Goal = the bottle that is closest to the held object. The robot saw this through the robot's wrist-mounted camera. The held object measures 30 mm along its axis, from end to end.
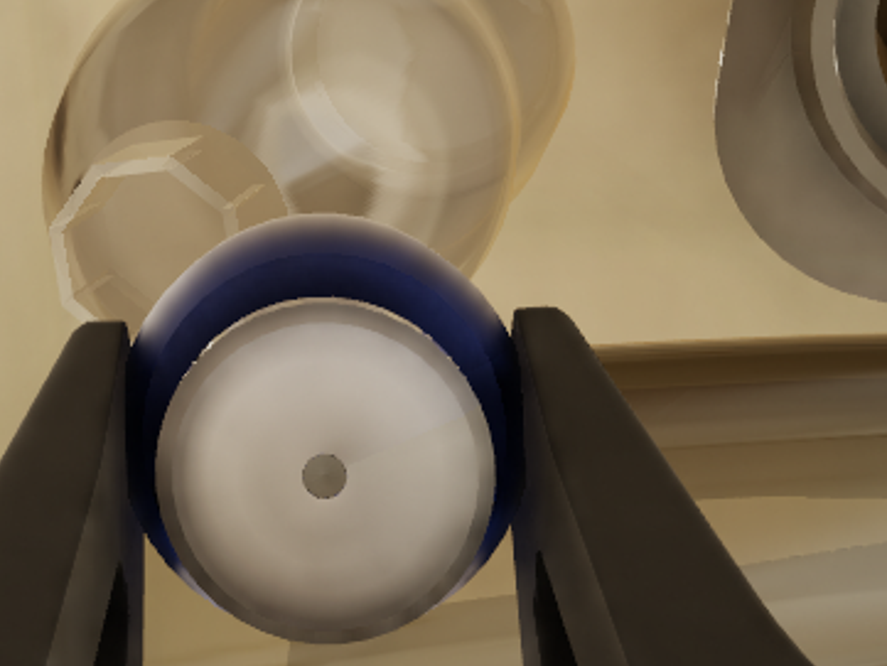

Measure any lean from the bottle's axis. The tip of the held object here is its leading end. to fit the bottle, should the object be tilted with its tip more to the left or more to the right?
right
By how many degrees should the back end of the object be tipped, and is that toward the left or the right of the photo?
12°, toward the left.
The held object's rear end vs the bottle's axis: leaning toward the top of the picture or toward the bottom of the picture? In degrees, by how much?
up, 10°
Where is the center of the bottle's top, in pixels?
(147, 257)
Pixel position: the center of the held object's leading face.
(322, 399)
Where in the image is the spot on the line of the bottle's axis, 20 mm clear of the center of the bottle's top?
(79, 307)
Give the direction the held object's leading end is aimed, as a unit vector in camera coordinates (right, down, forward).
[0.05, 0.04, 1.00]
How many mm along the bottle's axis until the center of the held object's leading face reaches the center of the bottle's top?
45 mm
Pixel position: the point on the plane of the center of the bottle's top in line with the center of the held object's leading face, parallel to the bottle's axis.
(419, 257)
